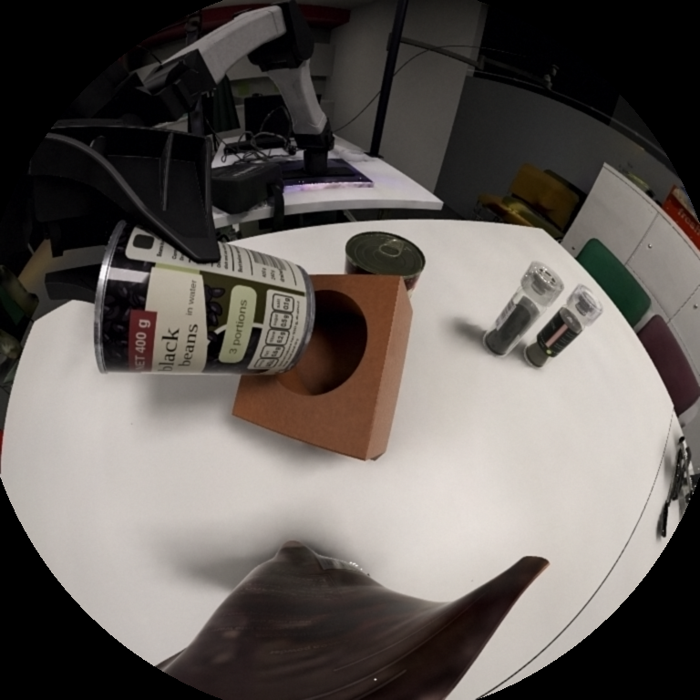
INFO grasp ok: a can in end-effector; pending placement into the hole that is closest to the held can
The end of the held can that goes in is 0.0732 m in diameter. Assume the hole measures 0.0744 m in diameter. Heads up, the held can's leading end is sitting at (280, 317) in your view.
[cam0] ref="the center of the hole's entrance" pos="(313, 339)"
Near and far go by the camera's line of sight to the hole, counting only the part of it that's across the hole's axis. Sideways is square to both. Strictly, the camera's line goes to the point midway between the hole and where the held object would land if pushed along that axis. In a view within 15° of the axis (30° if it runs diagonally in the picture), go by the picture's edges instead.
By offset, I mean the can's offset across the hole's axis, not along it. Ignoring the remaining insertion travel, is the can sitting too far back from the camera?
Yes.
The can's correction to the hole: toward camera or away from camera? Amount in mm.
Toward camera, 19 mm.
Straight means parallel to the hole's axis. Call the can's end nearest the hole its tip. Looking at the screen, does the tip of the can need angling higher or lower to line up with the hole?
Lower
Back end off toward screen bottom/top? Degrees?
Toward screen bottom, 22°
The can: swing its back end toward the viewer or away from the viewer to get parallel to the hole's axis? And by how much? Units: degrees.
toward, 14°
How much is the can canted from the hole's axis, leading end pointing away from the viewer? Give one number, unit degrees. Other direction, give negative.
-14
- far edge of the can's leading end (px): (261, 299)
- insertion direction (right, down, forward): [0.34, 0.28, 0.90]
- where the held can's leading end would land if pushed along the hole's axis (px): (294, 327)
